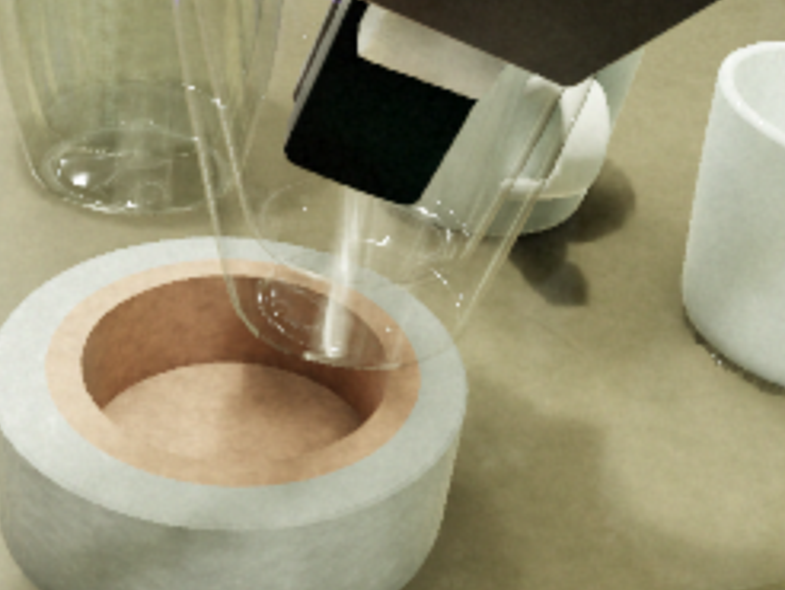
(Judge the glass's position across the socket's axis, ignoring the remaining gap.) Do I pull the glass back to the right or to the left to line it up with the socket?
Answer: left
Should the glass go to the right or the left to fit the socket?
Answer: It should go to the left.
